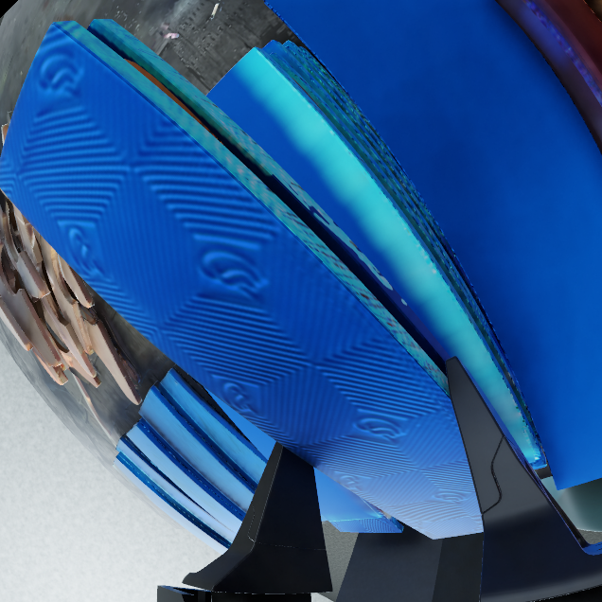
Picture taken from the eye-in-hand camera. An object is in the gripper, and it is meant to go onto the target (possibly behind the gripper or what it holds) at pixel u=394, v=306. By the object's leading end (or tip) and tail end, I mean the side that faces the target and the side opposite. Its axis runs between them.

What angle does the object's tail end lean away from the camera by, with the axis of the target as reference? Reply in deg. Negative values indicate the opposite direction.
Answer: 7
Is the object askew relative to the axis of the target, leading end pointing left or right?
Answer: left
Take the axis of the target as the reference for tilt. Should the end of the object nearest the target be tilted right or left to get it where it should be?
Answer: right
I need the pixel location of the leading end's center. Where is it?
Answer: [365, 367]
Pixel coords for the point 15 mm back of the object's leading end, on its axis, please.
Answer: [361, 399]
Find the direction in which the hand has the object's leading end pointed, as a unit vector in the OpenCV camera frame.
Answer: [0.11, -0.72, 0.68]
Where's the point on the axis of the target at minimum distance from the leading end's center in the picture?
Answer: [370, 365]
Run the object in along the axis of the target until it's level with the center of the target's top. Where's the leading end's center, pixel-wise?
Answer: [390, 308]
